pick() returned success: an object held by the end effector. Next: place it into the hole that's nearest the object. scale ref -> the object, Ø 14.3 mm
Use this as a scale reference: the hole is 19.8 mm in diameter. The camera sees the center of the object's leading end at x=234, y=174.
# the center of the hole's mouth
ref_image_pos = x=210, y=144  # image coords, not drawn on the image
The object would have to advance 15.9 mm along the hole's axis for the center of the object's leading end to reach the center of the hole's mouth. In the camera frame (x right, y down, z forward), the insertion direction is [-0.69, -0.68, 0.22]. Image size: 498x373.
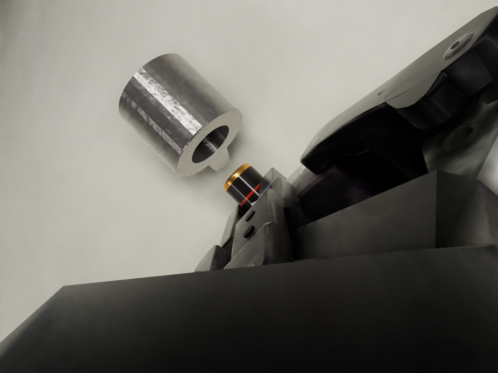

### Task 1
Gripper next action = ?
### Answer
Swing the object's back end 7° toward the camera, pivoting on its leading end. Shift the object 2 mm away from the camera. Then push it straight in.
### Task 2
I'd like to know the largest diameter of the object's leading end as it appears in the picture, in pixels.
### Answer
37 px
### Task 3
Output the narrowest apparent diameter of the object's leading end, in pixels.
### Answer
5 px
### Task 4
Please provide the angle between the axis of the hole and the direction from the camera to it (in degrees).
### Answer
70°
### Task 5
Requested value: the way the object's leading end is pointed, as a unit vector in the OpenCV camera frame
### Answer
[-0.71, -0.69, 0.10]
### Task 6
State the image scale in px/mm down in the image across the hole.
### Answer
2.6
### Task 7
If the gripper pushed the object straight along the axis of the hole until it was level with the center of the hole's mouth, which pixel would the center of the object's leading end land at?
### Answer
x=206, y=146
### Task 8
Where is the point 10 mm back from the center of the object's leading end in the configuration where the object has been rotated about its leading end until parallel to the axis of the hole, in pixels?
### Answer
x=253, y=192
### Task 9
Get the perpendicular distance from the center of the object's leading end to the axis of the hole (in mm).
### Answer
3 mm
